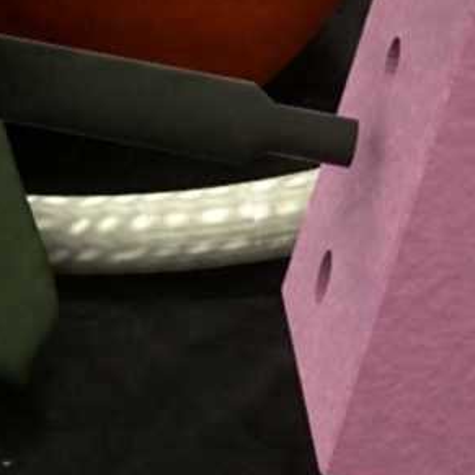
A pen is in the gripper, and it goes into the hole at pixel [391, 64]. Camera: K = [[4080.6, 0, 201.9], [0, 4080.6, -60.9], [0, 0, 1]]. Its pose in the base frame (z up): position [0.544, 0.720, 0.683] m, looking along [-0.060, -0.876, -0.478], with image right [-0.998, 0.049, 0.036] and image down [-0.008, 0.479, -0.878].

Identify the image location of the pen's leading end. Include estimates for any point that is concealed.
(353,143)

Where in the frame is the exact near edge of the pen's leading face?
(356,144)

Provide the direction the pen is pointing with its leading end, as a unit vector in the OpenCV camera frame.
[0.98, 0.19, 0.11]

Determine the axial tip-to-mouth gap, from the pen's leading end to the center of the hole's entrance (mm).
2.7 mm

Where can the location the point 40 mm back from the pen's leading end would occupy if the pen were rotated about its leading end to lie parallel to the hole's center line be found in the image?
(30,71)

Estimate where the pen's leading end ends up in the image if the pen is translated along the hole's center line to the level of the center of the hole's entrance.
(374,148)

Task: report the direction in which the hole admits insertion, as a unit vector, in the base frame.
[-0.97, 0.01, -0.24]

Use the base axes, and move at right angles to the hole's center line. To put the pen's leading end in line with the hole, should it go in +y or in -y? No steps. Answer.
-y

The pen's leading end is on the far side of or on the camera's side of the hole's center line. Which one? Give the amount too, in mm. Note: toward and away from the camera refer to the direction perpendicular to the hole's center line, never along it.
Camera's side, 1.0 mm

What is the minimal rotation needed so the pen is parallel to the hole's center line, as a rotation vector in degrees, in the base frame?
[-1, -4, 2]

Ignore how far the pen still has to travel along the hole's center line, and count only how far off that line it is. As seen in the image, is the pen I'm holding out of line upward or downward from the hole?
downward

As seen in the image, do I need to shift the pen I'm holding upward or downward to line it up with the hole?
upward

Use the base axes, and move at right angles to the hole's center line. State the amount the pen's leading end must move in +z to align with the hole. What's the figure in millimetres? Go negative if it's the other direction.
+8.2

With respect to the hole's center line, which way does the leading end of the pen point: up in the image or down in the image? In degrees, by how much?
Up, 2°

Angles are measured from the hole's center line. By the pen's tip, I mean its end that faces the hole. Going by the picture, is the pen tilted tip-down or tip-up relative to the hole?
tip-up

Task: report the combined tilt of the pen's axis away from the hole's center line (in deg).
4°
